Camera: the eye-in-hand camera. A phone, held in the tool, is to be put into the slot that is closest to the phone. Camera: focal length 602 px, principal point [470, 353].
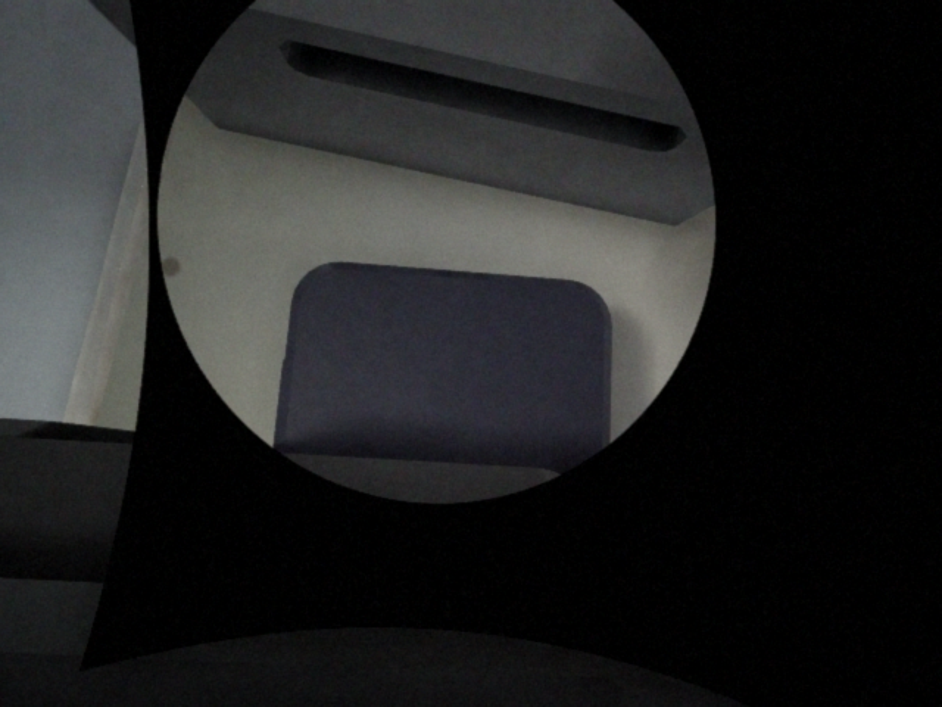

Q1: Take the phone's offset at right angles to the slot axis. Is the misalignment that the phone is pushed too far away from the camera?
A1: Yes
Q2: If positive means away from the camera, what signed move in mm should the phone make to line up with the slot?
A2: -25.1 mm
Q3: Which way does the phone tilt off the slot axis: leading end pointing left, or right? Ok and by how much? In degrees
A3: Left, 8°
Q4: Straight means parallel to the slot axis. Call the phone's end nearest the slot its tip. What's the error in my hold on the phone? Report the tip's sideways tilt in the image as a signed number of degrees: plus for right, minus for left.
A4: -8°
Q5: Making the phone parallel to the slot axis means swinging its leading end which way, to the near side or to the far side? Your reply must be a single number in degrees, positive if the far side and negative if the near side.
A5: -10
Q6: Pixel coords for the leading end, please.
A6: [455, 273]
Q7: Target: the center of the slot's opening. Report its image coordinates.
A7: [484, 100]
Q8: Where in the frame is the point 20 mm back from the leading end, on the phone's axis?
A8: [450, 361]
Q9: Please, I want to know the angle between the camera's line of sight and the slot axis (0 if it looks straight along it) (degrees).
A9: 67°
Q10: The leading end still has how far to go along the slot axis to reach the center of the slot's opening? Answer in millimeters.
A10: 28.7 mm
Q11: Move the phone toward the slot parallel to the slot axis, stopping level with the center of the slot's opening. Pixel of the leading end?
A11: [480, 147]
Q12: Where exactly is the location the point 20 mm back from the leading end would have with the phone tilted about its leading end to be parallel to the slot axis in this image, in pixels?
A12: [438, 360]
